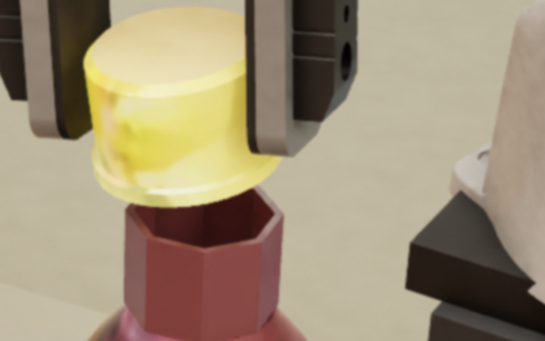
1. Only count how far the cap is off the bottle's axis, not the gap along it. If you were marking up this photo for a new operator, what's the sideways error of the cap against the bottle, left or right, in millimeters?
Left, 3 mm

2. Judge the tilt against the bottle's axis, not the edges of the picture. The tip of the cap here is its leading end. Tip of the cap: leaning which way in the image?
Right

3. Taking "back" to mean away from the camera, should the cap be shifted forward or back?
forward

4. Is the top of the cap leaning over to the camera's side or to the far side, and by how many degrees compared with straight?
To the camera's side, 2.8 degrees.

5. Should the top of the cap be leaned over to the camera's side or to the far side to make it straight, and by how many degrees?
To the far side, 2.8 degrees.

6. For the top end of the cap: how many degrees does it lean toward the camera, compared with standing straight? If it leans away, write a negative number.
+2.8°
